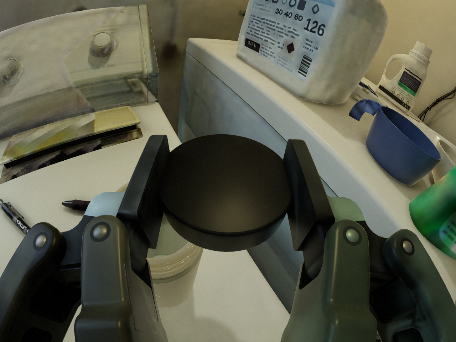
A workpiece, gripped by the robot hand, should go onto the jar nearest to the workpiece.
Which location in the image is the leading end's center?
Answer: x=224, y=195

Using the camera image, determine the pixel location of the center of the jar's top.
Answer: x=153, y=214

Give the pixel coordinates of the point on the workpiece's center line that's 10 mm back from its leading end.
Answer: x=225, y=178

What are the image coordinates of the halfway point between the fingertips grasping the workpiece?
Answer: x=226, y=151

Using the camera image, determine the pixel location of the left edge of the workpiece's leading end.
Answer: x=162, y=194

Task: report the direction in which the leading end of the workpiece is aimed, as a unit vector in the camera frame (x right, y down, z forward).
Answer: [-0.06, 0.70, 0.71]

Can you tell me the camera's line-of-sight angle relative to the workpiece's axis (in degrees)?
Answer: 38 degrees

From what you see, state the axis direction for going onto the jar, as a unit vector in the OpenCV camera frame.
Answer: [-0.20, 0.69, 0.70]

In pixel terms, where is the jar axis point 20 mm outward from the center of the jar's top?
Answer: x=148, y=182

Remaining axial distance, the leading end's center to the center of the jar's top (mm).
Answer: 7 mm

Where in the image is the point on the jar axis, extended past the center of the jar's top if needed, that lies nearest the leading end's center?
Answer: x=151, y=204

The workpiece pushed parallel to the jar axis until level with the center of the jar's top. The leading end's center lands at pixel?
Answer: x=221, y=205

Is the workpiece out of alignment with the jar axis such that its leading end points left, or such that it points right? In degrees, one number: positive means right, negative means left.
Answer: 8

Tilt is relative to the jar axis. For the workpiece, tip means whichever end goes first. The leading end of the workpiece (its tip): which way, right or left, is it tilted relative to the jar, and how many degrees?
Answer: Right, 8°

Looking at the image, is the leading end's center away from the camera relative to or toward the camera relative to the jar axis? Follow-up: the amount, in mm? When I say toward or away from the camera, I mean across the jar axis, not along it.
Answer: away, 8 mm

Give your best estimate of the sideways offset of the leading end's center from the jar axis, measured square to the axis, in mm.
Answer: 30 mm

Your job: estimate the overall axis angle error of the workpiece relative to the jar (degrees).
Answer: 8 degrees
